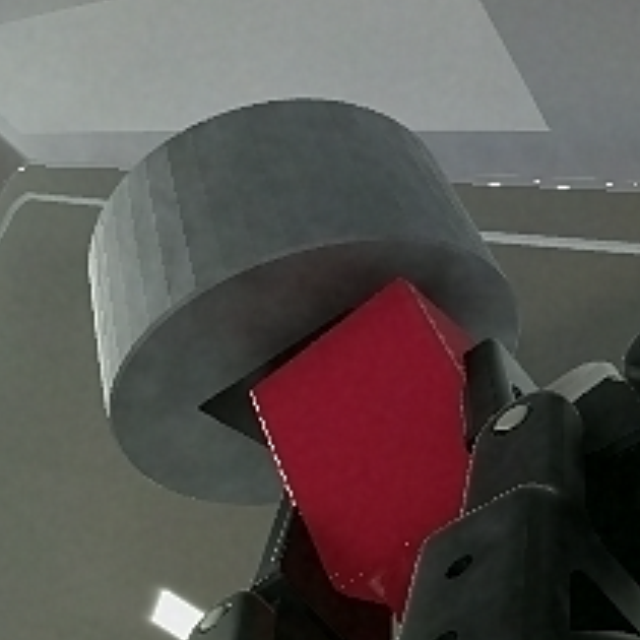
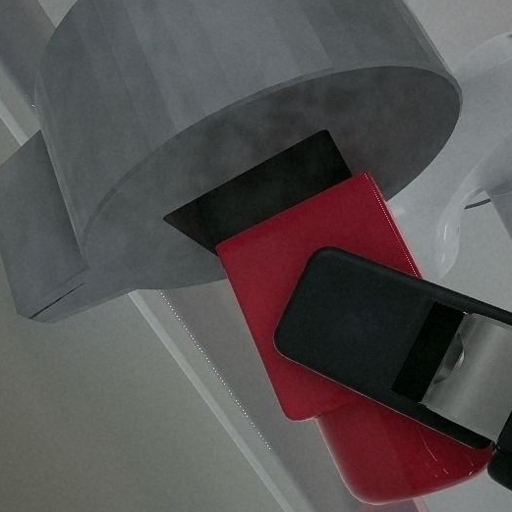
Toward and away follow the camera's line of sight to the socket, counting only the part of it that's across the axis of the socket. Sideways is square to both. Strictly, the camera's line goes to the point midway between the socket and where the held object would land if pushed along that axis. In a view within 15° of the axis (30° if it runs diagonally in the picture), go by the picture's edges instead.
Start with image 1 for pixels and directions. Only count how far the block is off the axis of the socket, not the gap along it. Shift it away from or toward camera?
Away
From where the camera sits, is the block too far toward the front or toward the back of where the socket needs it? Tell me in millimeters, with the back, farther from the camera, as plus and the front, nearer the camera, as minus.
-8 mm
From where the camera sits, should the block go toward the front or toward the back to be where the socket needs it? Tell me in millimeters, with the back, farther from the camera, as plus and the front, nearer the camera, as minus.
+8 mm
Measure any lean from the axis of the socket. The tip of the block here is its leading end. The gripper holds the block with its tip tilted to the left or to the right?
The tip is tilted to the left.
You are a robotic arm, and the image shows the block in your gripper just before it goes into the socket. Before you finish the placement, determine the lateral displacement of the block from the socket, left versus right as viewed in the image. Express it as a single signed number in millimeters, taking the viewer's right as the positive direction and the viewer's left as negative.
+10 mm
